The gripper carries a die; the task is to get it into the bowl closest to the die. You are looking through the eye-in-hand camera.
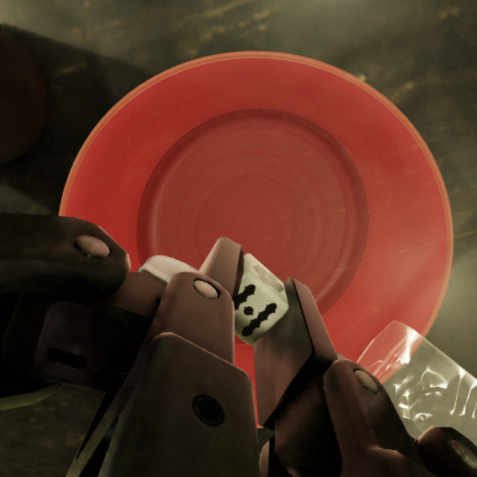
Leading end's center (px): (249, 286)
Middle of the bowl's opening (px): (250, 263)
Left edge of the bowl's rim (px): (62, 257)
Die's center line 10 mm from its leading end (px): (249, 300)
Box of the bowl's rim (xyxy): [63, 57, 447, 424]
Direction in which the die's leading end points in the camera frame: [0.02, -0.27, 0.96]
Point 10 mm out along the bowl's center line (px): (250, 275)
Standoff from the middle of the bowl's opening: 2.3 mm
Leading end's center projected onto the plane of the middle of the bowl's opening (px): (249, 283)
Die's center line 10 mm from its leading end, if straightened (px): (249, 299)
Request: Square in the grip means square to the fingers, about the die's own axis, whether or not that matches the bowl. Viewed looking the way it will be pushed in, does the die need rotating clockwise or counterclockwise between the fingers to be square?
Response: counterclockwise
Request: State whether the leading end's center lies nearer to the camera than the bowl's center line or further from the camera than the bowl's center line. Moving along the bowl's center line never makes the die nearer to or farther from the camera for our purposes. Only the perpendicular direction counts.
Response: Further
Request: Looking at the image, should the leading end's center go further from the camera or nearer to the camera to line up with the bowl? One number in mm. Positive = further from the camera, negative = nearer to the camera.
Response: -6.3
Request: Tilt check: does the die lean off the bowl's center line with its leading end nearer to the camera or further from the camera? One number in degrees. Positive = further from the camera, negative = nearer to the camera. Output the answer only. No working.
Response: -2
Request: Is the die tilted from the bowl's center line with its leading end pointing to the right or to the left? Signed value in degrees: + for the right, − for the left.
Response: -1
